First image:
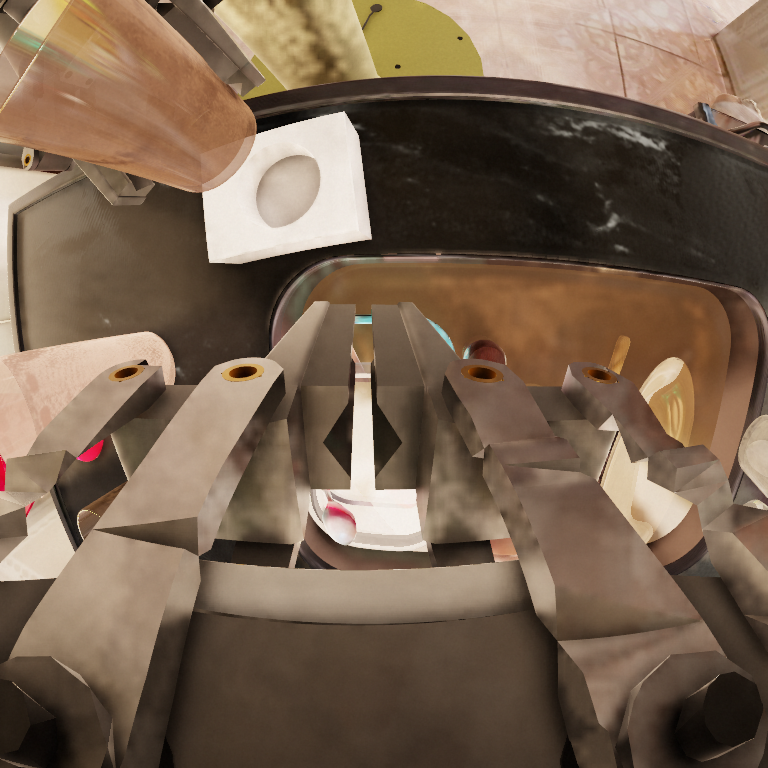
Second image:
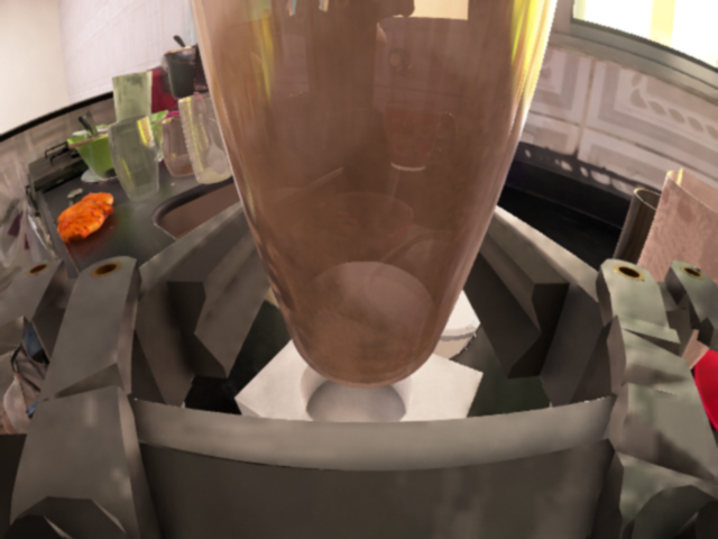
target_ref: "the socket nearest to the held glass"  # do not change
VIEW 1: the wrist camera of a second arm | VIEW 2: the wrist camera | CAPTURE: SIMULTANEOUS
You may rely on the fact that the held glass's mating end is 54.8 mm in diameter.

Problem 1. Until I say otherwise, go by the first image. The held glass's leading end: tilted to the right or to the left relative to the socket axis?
right

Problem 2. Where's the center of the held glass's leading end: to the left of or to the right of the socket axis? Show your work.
Leading end at (214,146), socket at (276,184)
Gap along the axis ≈ 58.0 mm
Pushed straight in, it lands at (263,172)
Its miss has a component of 14.2 px to the left
Scale that way ≈ 1.47 px/mm
Offset = 14.2 / 1.47 = 9.7 mm
Answer: left

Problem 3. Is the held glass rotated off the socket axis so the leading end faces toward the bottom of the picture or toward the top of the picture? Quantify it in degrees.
down, 8°

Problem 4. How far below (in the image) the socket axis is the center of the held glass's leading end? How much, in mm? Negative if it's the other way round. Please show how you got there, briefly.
Leading end at (214,146), socket at (276,184)
Gap along the axis ≈ 58.0 mm
Pushed straight in, it lands at (263,172)
Its miss has a component of 13.3 px toward the top of the picture
Scale that way ≈ 1.49 px/mm
Offset = 13.3 / 1.49 = 8.9 mm
Answer: -8.9
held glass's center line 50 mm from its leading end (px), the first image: (144,104)
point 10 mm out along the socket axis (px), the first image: (270,180)
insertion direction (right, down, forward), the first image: [0.14, -0.26, 0.96]
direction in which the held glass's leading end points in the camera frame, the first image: [0.22, -0.13, 0.97]
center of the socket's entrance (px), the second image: (356,386)
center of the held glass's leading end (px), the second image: (365,323)
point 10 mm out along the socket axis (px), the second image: (356,374)
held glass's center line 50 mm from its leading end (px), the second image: (368,203)
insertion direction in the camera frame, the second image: [-0.02, 0.80, 0.59]
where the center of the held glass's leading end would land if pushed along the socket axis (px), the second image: (361,408)
